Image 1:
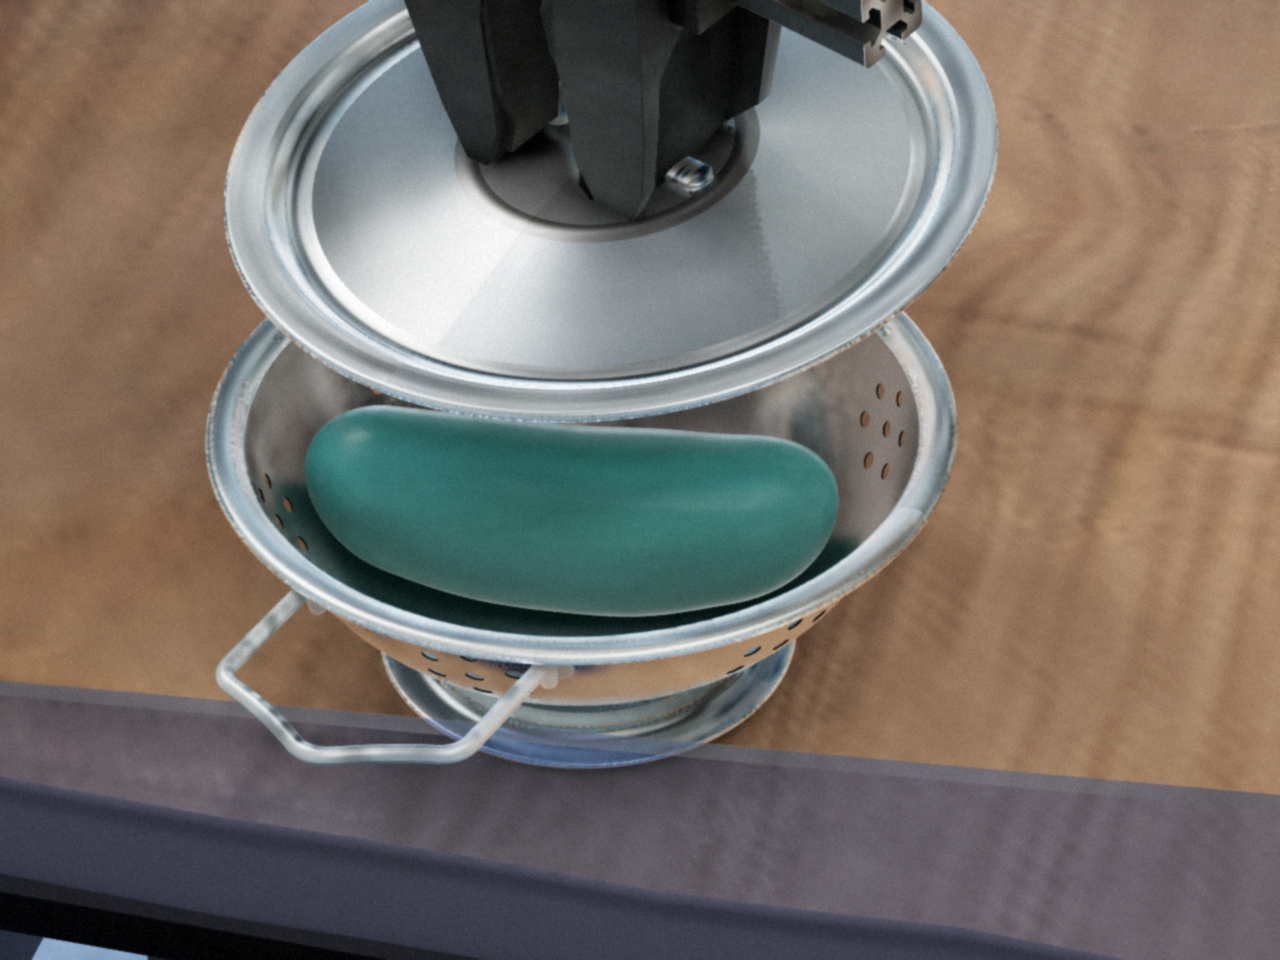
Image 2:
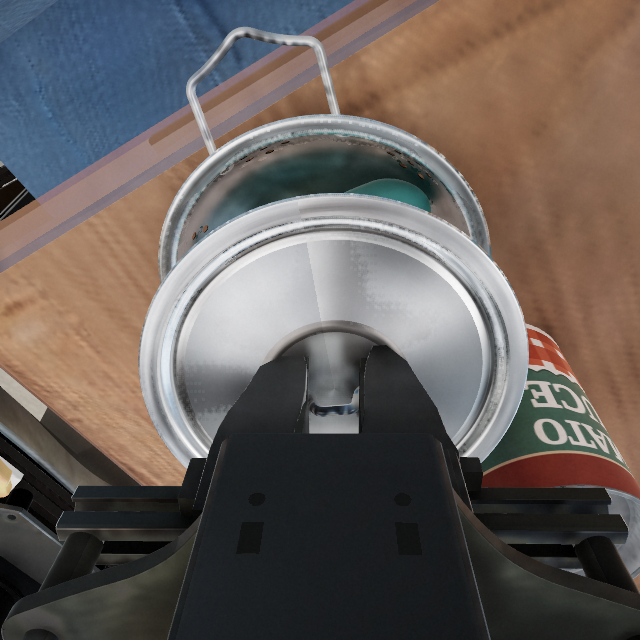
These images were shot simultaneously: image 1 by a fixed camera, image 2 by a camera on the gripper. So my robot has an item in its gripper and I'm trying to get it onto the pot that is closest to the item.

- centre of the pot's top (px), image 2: [325, 284]
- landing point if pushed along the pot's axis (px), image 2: [329, 305]
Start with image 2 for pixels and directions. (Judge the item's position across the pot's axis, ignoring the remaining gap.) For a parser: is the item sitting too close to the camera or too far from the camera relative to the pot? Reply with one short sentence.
It is too far from the camera.
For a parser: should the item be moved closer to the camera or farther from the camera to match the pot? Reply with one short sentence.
It should be moved closer to the camera.
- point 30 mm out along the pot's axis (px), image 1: [576, 226]
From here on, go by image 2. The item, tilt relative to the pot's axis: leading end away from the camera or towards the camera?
away
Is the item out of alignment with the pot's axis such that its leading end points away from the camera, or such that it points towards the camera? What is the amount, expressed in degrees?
away, 8 degrees
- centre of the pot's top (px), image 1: [581, 412]
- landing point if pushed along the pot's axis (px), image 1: [615, 383]
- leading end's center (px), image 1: [610, 168]
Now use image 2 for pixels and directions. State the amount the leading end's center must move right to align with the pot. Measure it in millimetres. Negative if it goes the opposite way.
-1
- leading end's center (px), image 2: [333, 378]
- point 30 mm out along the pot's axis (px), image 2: [328, 345]
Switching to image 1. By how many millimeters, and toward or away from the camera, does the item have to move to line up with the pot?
7 mm toward the camera.
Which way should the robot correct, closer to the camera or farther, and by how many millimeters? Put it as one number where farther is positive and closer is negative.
-7 mm
